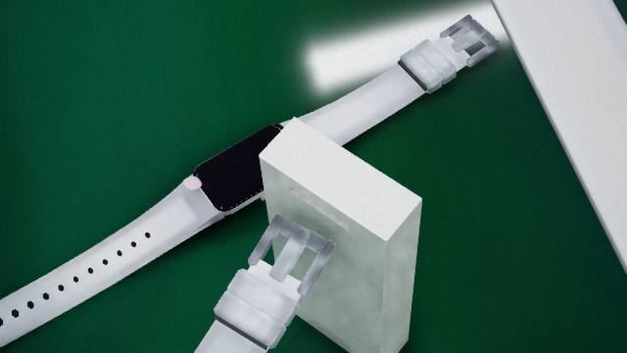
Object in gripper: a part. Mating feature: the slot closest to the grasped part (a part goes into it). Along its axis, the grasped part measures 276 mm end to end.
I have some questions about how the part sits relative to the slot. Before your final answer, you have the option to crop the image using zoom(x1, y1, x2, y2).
zoom(200, 140, 400, 340)
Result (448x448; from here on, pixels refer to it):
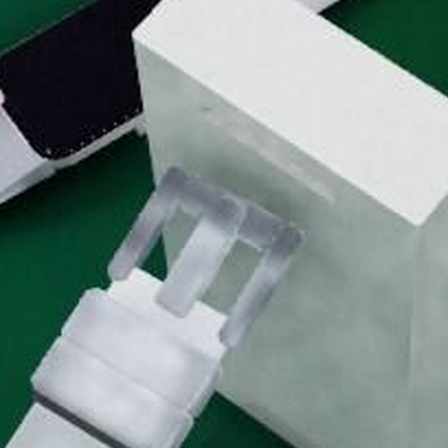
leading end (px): (242, 195)
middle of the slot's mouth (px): (265, 150)
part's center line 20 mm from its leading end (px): (157, 323)
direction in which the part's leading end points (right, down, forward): [0.54, -0.81, 0.22]
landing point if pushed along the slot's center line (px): (264, 170)

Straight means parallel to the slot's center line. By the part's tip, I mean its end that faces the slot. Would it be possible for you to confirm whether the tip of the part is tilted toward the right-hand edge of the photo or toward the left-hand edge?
It is tilted toward the left-hand edge.

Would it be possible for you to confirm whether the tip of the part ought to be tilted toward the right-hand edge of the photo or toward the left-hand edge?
It ought to be tilted toward the right-hand edge.

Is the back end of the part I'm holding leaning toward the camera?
No.

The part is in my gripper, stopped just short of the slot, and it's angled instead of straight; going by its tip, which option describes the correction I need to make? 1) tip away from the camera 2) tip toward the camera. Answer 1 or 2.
1

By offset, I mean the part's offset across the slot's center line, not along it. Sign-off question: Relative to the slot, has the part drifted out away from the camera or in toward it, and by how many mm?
Out away from the camera, 5.8 mm
